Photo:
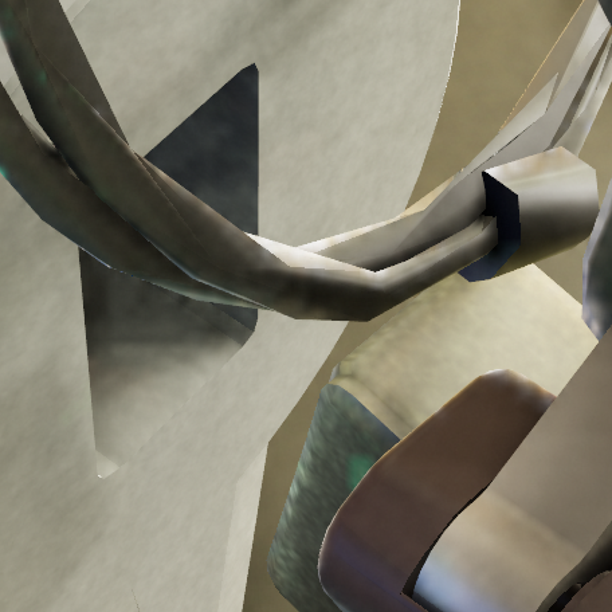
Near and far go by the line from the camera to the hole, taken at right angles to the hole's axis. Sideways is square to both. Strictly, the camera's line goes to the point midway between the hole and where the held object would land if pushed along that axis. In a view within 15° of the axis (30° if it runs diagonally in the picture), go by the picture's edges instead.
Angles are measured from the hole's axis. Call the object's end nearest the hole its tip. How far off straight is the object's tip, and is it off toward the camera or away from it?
5°, toward the camera
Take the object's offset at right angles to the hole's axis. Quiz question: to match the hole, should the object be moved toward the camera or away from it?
Toward it
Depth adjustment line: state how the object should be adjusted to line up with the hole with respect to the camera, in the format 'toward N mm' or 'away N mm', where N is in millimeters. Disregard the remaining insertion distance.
toward 3.4 mm
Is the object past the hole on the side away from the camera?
Yes
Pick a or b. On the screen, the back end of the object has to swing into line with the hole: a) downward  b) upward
b
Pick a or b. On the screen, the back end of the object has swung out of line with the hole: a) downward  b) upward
a
